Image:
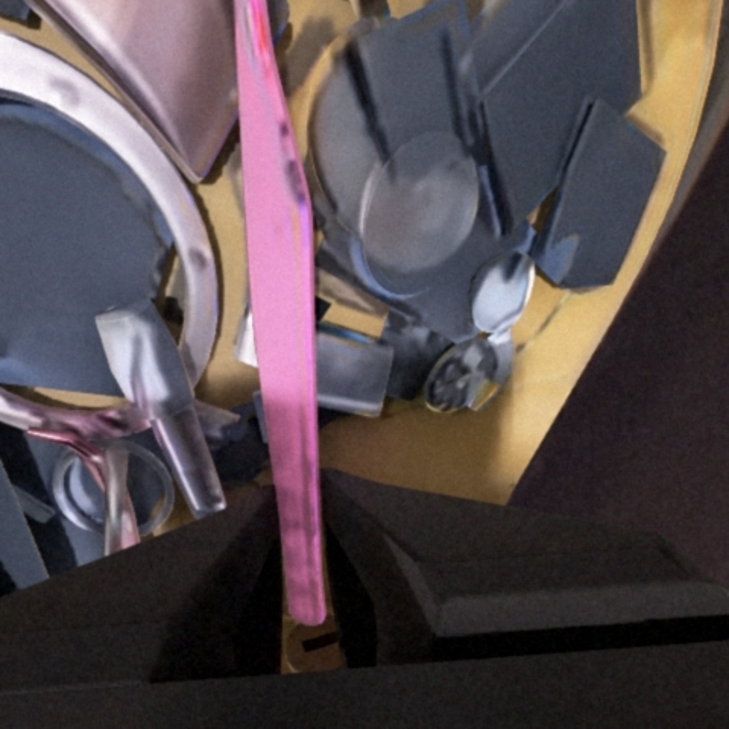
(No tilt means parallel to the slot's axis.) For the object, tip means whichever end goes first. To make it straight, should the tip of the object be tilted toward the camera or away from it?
The tip should be tilted 4° toward the camera.
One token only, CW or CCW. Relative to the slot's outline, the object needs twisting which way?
CCW
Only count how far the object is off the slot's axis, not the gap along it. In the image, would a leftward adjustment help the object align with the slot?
No
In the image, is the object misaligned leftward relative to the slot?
Yes
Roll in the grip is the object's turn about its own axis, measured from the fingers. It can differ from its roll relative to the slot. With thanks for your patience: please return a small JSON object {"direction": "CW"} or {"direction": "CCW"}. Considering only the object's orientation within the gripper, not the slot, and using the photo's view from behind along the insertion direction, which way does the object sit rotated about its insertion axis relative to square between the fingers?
{"direction": "CW"}
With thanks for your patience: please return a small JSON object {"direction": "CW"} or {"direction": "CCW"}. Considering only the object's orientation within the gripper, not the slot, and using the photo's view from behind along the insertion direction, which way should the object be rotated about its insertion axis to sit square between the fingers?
{"direction": "CCW"}
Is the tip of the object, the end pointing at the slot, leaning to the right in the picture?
No
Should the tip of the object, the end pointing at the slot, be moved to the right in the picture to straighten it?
Yes
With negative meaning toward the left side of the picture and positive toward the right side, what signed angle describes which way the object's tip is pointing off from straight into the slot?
-11°
